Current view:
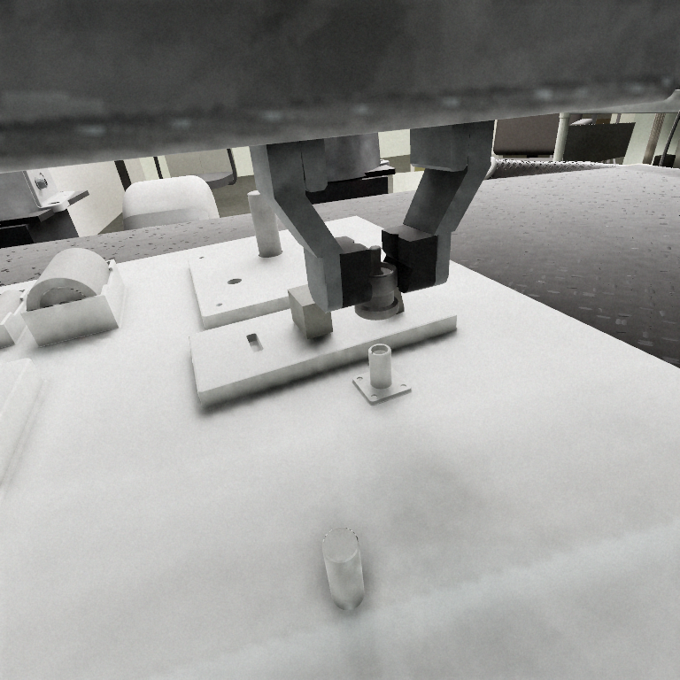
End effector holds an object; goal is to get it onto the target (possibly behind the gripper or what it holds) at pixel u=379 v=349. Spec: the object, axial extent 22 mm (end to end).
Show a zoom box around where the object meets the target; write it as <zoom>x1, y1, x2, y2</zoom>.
<zoom>300, 220, 480, 400</zoom>
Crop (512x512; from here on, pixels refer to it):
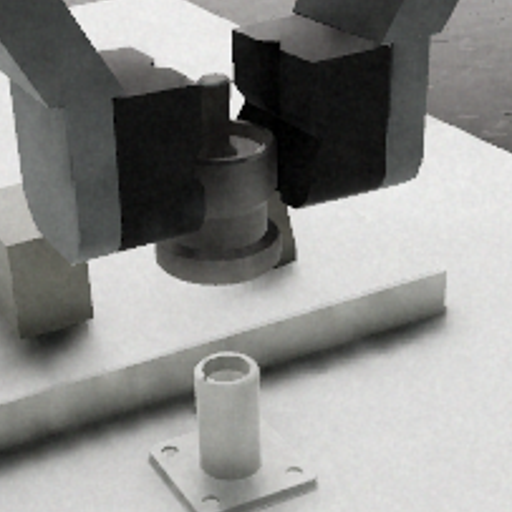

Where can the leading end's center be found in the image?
(217, 257)

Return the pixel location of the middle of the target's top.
(226, 368)

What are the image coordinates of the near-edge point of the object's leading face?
(219, 287)

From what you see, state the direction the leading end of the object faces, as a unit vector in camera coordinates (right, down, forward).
[0.07, 0.85, 0.52]

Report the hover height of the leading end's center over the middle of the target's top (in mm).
18 mm

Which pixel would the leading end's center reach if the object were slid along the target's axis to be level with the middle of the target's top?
(223, 382)

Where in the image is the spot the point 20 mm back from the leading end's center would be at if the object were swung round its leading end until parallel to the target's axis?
(209, 95)

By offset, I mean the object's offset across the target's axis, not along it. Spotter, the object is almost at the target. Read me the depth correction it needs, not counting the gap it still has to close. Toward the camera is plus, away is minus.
-3 mm

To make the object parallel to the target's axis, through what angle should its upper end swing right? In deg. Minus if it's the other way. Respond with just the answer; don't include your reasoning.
-1.4
